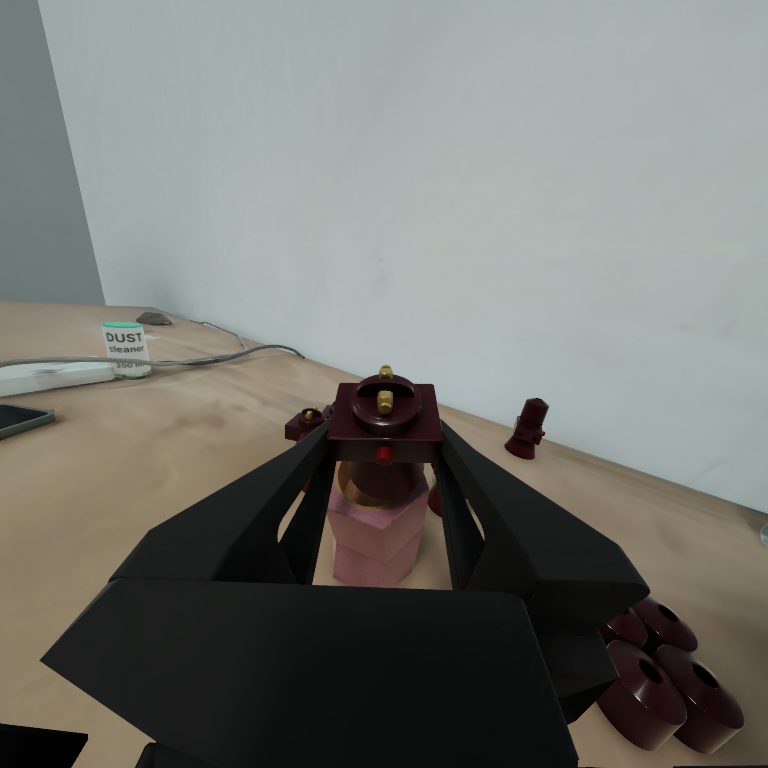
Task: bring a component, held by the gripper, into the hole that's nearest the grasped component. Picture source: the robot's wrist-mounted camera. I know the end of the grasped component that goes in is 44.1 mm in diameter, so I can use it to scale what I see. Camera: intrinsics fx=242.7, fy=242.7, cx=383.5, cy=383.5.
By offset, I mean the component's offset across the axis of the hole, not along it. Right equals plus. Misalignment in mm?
7.6 mm
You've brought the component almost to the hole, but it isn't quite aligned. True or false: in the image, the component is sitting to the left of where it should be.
False
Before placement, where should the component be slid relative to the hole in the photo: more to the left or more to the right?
It should be slid more to the left.
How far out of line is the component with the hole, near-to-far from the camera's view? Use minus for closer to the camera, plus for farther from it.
-3.6 mm
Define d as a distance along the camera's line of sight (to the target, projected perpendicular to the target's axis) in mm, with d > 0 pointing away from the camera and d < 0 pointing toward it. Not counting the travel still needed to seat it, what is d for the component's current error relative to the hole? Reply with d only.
-3.6
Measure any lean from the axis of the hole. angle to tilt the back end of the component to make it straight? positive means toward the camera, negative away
-8°
